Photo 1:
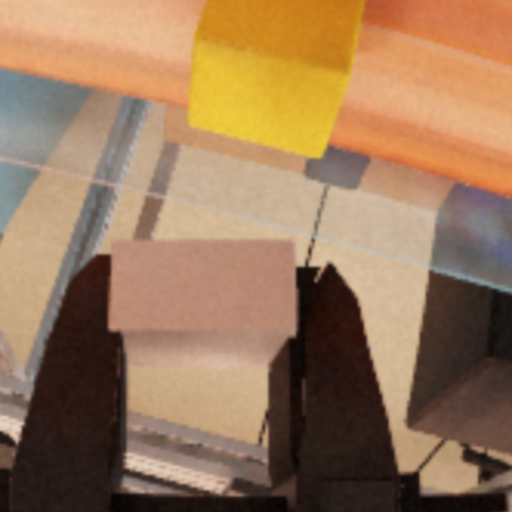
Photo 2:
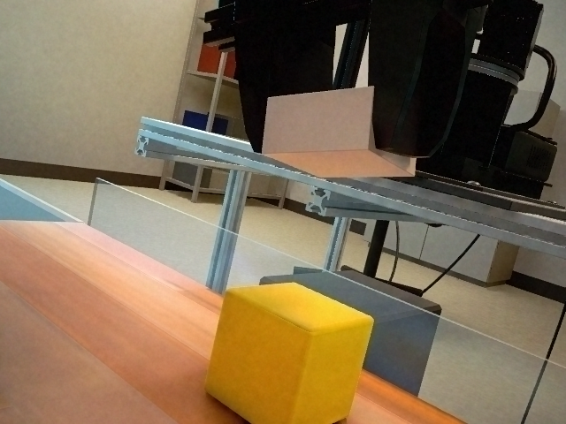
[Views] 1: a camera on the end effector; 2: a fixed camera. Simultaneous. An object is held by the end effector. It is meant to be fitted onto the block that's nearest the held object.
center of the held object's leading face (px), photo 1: (206, 268)
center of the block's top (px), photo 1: (261, 103)
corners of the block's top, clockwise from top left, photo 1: (191, 36), (351, 76), (321, 162), (185, 128)
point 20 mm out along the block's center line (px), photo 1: (239, 188)
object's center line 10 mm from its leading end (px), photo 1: (205, 325)
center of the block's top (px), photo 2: (301, 302)
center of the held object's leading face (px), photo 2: (340, 165)
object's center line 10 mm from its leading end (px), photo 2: (343, 127)
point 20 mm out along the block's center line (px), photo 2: (319, 229)
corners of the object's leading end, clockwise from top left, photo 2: (260, 153), (368, 149), (415, 176), (319, 177)
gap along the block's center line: 37.3 mm
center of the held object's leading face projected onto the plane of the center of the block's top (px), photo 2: (306, 304)
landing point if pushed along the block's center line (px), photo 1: (253, 101)
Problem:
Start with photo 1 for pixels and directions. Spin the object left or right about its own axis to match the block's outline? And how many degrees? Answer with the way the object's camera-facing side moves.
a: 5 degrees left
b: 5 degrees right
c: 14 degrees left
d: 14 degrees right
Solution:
b
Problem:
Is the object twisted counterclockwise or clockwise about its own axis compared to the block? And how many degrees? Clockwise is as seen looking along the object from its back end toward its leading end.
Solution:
5 degrees counterclockwise
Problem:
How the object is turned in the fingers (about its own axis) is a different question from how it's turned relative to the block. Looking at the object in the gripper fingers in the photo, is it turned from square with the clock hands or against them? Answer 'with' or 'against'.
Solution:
against
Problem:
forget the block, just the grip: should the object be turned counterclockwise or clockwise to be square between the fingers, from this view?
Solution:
clockwise
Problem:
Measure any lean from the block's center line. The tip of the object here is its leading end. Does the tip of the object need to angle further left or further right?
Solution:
Further right
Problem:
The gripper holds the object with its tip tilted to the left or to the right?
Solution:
The tip is tilted to the left.
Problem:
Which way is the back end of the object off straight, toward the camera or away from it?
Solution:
Away from the camera, by 6°.
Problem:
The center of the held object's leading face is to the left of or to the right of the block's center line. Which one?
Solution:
left
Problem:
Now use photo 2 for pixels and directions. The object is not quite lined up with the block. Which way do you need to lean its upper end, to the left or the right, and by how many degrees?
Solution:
To the right, 8°
